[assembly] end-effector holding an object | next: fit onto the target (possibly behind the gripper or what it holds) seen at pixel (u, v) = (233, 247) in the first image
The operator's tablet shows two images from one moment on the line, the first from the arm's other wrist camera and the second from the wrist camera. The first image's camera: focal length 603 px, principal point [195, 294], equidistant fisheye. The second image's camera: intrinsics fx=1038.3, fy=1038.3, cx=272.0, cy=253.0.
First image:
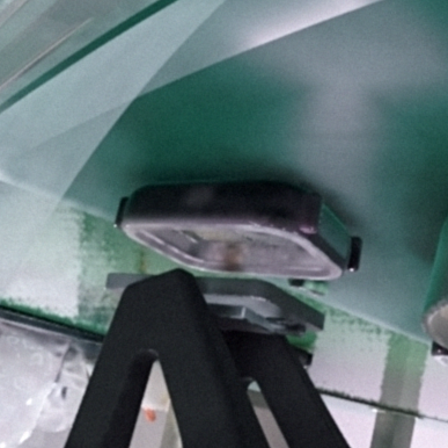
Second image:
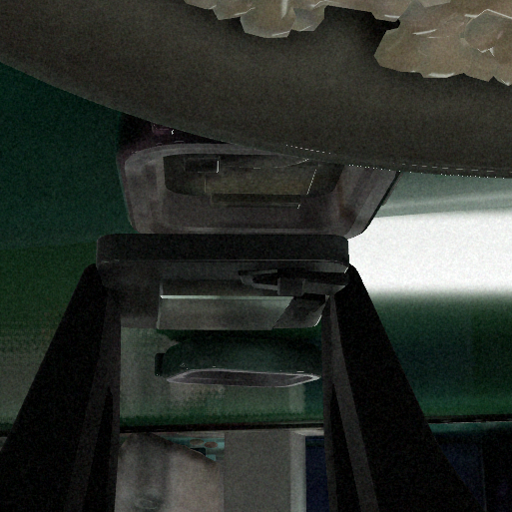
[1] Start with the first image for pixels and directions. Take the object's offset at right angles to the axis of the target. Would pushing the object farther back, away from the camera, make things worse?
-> No
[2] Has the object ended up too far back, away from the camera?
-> No
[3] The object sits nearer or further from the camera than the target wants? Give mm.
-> Nearer, 5 mm.
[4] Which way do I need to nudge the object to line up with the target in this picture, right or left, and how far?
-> Right, 1 mm
